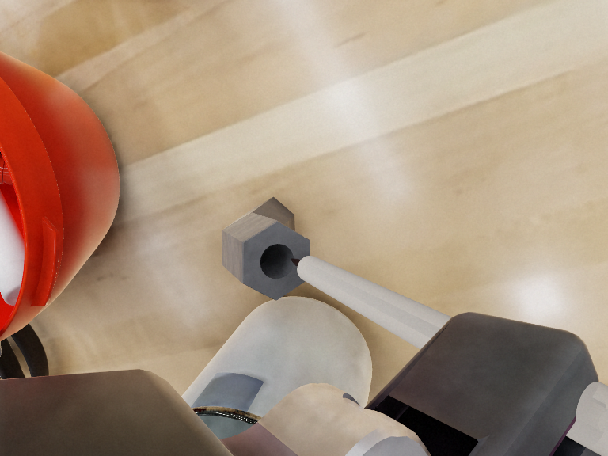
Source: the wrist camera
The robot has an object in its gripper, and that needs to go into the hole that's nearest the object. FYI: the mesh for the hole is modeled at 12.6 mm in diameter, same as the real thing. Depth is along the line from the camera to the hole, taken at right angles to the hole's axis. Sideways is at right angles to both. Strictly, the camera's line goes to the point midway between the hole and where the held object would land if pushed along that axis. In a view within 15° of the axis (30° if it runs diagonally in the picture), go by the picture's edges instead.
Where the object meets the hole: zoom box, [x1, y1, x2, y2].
[240, 220, 340, 320]
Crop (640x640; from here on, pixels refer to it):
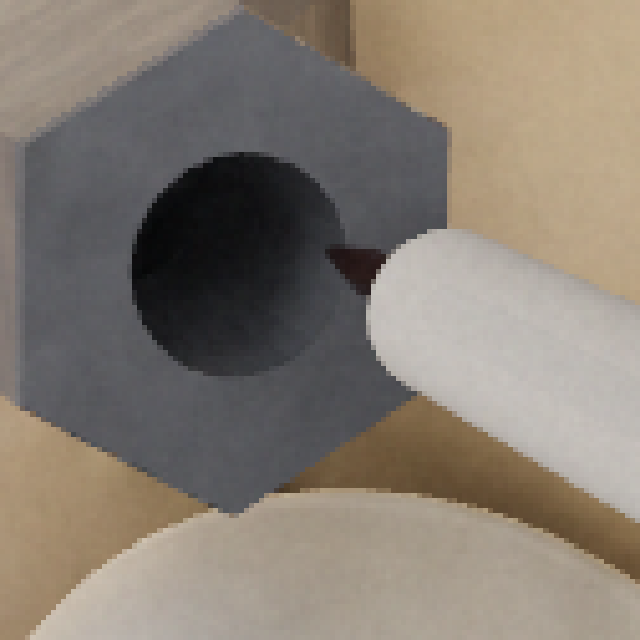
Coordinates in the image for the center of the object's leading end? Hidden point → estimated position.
[333, 252]
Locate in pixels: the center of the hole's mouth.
[240, 265]
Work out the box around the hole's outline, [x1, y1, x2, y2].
[130, 152, 347, 377]
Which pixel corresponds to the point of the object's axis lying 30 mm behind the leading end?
[564, 371]
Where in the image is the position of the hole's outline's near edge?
[145, 213]
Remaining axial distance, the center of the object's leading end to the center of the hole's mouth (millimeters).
5.5 mm
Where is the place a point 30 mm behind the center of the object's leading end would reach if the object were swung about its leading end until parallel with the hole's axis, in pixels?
[562, 372]
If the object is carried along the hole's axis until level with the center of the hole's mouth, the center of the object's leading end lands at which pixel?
[299, 234]
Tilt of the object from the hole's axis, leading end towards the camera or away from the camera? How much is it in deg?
0°
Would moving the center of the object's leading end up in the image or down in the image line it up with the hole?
down
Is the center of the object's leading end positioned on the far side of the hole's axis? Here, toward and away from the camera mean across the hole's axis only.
yes
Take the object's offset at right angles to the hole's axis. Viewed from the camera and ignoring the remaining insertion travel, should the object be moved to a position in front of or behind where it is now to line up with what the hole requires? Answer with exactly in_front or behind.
in_front
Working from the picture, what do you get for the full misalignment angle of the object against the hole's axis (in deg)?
0°
